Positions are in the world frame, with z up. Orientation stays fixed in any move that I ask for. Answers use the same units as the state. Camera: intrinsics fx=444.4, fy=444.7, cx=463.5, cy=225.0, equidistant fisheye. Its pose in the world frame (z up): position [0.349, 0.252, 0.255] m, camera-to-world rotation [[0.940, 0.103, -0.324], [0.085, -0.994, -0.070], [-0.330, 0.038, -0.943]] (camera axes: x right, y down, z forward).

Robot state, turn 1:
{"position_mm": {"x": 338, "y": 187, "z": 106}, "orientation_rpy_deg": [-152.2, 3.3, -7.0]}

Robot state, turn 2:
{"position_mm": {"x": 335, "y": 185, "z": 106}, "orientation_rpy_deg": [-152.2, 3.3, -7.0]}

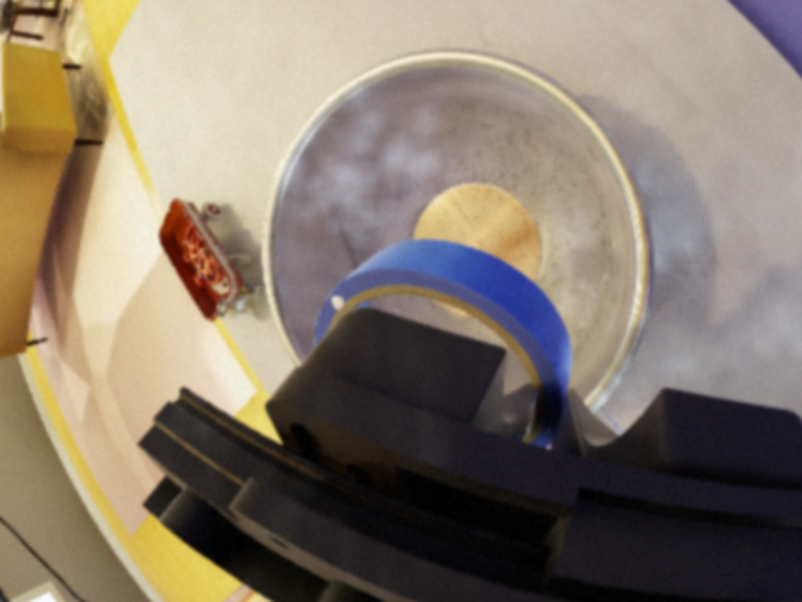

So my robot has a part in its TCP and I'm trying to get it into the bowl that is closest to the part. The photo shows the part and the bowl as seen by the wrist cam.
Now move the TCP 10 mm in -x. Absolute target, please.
{"x": 325, "y": 185, "z": 106}
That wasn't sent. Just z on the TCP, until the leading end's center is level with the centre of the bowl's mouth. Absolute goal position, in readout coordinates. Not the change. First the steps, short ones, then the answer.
Now at {"x": 335, "y": 185, "z": 106}
Move by {"x": 0, "y": 0, "z": -24}
x: 335 + 0 = 335
y: 185 + 0 = 185
z: 106 - 24 = 82
Final answer: {"x": 335, "y": 185, "z": 82}
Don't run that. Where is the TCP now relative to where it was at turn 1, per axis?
{"x": -3, "y": -2, "z": 0}
